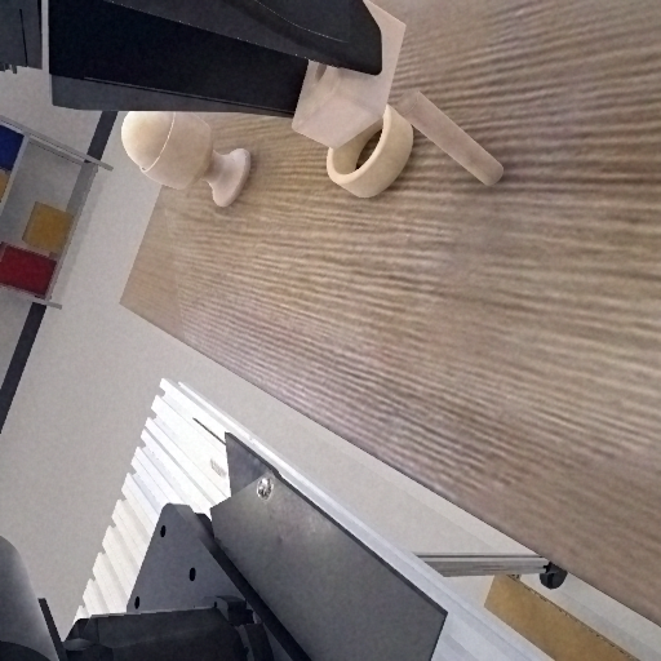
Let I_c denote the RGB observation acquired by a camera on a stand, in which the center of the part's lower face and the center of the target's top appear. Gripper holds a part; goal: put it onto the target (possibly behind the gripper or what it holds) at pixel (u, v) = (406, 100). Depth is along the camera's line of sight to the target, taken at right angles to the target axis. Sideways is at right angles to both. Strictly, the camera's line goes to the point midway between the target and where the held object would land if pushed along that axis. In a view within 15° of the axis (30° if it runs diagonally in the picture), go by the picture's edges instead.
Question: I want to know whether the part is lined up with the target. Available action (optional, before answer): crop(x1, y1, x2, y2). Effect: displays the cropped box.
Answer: crop(280, 10, 460, 190)
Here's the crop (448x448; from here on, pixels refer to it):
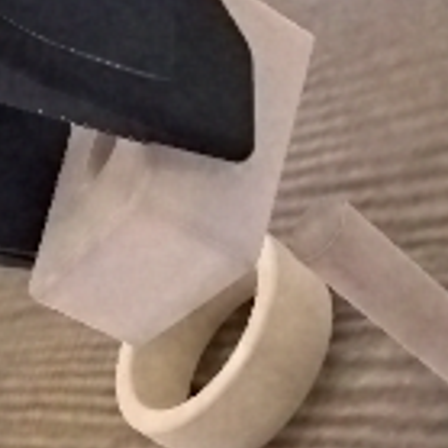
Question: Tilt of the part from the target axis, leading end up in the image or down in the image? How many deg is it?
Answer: up, 9 deg
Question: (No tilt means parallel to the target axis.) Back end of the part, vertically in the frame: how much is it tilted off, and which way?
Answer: 9°, down
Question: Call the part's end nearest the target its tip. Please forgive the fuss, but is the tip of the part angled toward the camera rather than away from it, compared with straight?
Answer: Yes
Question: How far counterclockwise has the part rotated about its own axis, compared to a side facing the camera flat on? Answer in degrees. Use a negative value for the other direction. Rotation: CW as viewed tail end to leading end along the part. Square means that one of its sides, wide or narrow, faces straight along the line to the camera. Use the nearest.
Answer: 35
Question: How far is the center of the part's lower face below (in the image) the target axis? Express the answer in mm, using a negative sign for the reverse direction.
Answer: 5.1
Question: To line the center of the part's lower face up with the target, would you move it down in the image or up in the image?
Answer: up
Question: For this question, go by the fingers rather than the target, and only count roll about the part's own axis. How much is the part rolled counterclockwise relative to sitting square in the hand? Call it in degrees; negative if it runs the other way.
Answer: -1
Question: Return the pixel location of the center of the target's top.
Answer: (316, 226)
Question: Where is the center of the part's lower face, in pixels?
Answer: (218, 205)
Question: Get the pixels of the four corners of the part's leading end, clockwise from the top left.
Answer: (185, 155), (318, 30), (259, 265), (133, 356)
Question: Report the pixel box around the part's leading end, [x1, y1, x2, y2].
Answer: [133, 30, 318, 356]
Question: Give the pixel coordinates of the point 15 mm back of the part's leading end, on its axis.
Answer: (109, 143)
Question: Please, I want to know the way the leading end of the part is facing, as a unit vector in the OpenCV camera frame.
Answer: [0.86, 0.28, 0.42]
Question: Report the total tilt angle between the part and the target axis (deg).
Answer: 14 deg
